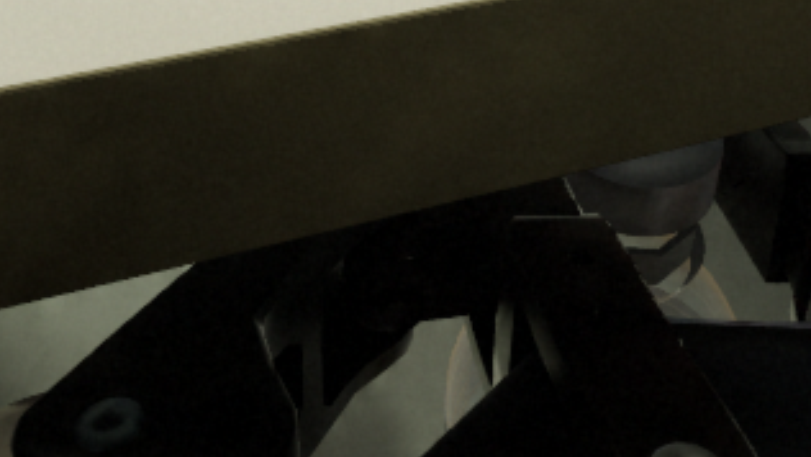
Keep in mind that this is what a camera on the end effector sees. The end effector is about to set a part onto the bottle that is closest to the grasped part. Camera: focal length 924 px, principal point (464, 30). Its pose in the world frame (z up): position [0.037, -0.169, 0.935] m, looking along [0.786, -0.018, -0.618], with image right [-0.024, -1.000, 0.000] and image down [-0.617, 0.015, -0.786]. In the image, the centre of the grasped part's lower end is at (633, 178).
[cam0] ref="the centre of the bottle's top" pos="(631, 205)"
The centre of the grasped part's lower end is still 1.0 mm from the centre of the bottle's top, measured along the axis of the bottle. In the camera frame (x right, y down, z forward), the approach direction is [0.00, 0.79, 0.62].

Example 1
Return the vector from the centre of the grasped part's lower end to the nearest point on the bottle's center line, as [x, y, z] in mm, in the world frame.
[-5.1, 1.1, 0.0]
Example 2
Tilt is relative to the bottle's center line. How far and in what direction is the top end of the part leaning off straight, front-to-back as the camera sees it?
4° away from the camera
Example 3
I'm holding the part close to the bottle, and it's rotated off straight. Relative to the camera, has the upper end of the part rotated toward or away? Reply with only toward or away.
away
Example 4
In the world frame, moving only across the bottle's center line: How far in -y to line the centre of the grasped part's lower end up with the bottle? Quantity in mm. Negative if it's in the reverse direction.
-1.1
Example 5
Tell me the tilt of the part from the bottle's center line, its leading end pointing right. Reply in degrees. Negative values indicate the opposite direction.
1
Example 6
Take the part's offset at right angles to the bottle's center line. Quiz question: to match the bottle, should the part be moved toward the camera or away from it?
Toward it
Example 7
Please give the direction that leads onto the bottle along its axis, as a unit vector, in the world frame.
[0.00, 0.00, -1.00]
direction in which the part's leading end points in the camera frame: [0.00, 0.83, 0.56]
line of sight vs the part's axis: 48°
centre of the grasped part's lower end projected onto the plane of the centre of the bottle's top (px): (632, 182)
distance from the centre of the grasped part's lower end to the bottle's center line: 5.2 mm
